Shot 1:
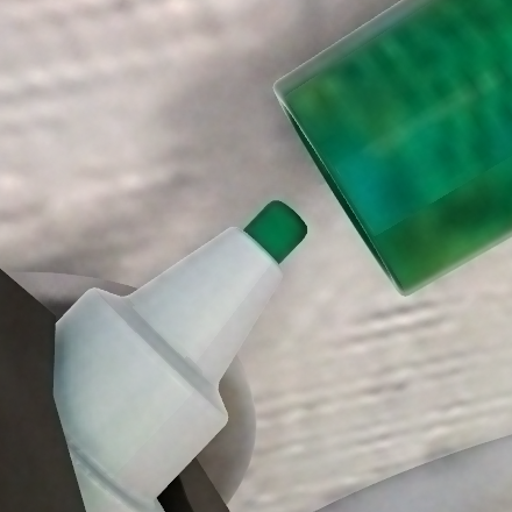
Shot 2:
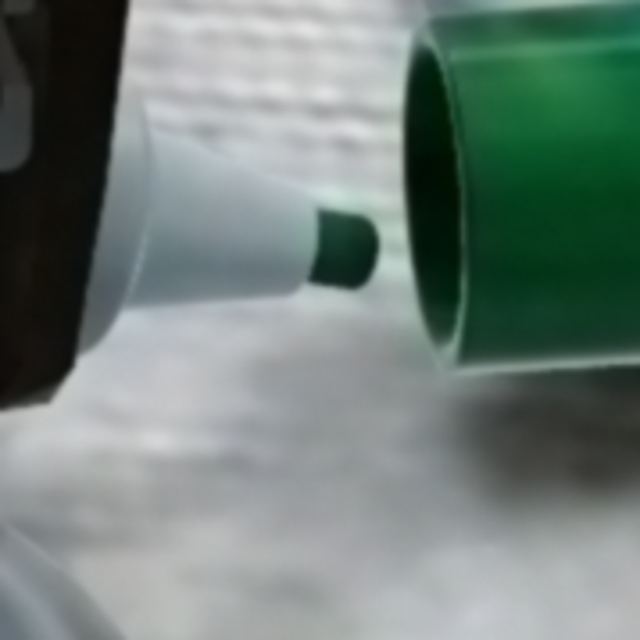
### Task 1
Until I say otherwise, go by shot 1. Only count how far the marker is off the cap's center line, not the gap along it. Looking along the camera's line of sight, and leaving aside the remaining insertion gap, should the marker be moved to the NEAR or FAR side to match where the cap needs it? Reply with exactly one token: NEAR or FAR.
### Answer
NEAR
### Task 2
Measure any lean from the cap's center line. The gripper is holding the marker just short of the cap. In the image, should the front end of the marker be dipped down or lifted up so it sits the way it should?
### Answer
down
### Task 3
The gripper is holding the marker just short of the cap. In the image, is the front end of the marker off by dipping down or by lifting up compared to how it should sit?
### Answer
up
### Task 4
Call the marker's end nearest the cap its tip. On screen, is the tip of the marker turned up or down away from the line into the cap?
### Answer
up
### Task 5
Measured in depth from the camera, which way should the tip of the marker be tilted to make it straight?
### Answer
Toward the camera
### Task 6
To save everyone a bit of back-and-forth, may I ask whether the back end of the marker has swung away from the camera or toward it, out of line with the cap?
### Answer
Toward
